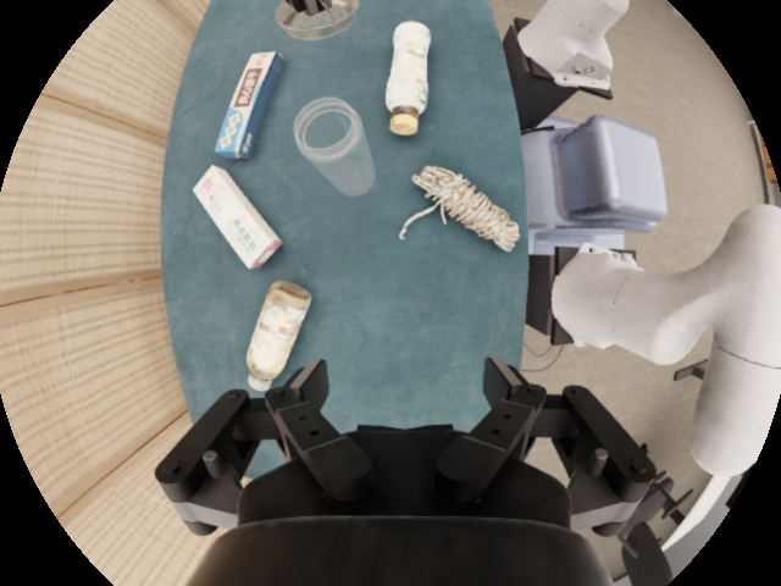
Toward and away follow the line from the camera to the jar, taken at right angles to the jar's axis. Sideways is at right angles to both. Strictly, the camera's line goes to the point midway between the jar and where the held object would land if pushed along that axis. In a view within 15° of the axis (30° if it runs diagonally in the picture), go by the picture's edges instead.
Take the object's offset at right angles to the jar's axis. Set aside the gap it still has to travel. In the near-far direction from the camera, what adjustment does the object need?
Move it nearer the camera.

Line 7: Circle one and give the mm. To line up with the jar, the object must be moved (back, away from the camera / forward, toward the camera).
Forward, toward the camera, 23.0 mm

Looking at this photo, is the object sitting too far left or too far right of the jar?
It's sitting too far right.

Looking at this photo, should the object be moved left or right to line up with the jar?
It should be moved left.

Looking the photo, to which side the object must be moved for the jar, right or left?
Left

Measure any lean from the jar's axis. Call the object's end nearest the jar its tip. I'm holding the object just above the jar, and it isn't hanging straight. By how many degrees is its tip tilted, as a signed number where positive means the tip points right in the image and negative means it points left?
-5°

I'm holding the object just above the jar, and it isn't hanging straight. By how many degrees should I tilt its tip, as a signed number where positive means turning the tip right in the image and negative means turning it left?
5°
